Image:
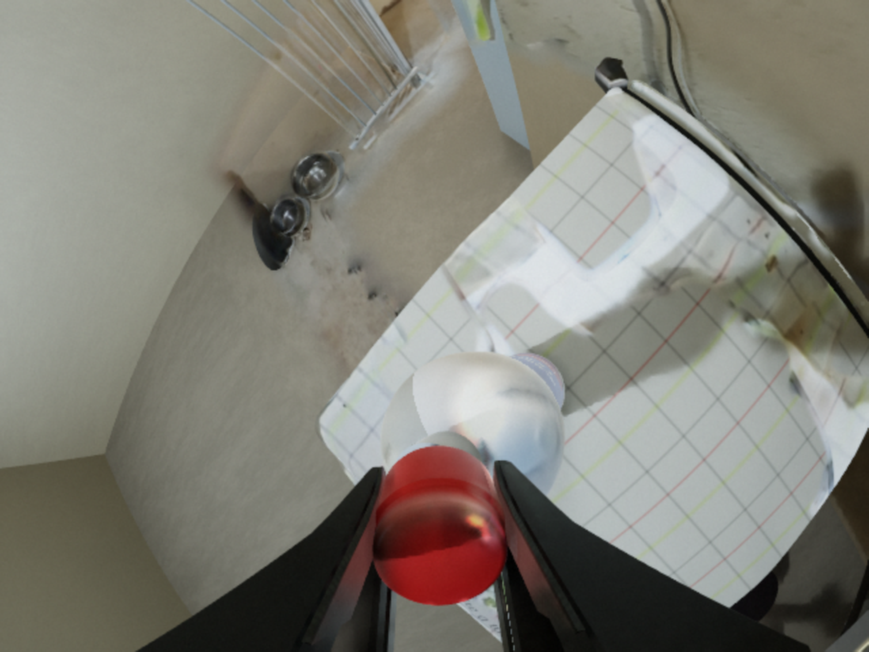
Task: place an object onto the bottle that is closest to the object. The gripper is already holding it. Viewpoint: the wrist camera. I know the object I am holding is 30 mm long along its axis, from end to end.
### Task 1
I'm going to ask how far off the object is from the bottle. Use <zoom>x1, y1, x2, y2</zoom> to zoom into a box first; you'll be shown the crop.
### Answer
<zoom>340, 350, 620, 630</zoom>
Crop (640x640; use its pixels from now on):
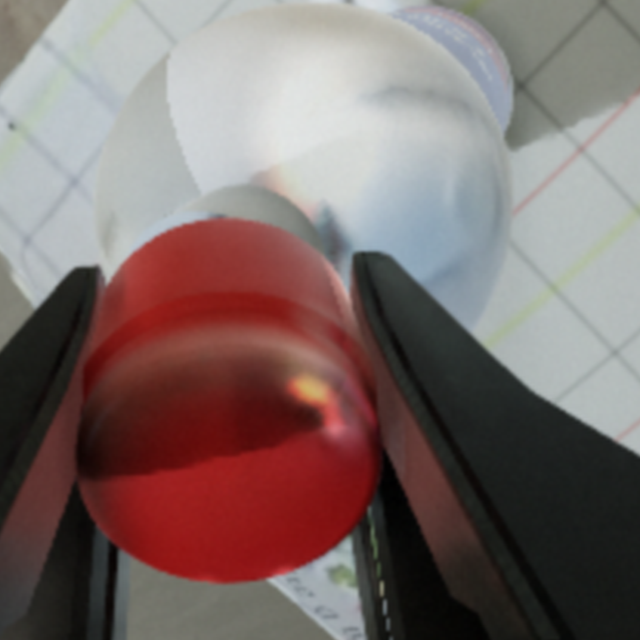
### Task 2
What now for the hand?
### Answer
Swing the object's rear end 20° left and 4° up in the image, pivoting on its leading end. Move the object 5.8 mm left. Then guide it straight on.
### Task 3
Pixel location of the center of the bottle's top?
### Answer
(204, 298)
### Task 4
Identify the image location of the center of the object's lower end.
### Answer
(225, 330)
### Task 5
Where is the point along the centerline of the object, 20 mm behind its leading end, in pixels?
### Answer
(228, 423)
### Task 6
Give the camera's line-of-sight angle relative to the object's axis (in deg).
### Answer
26
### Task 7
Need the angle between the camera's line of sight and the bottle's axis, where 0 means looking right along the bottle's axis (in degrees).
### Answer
28
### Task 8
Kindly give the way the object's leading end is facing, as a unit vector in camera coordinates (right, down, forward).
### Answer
[0.00, -0.02, 1.00]
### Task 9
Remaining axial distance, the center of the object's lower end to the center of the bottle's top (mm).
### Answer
8.8 mm
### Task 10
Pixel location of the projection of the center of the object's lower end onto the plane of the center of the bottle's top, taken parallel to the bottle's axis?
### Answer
(250, 305)
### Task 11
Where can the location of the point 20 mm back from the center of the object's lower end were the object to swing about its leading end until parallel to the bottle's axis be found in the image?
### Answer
(151, 403)
